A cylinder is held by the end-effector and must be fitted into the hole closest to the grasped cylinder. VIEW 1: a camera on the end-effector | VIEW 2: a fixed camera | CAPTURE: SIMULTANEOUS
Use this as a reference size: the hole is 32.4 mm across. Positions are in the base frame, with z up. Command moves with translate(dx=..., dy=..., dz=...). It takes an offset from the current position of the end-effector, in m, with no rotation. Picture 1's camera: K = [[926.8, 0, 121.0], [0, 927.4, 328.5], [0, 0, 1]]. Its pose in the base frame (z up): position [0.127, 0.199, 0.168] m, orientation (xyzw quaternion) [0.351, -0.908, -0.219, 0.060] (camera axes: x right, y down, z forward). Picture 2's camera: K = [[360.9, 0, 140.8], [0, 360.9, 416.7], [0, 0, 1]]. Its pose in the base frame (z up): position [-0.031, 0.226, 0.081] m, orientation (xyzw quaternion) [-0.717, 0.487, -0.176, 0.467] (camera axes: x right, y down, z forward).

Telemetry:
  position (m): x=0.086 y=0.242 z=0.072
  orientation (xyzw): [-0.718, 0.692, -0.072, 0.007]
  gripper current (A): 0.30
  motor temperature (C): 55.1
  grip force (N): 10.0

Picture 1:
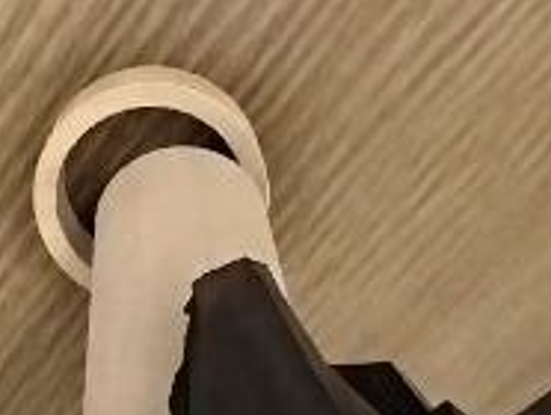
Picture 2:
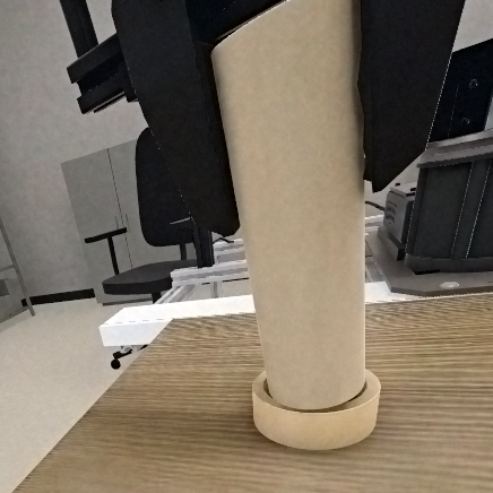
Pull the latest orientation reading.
[-0.718, 0.692, -0.072, 0.007]
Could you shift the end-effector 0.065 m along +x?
translate(dx=0.065, dy=0.000, dz=0.000)
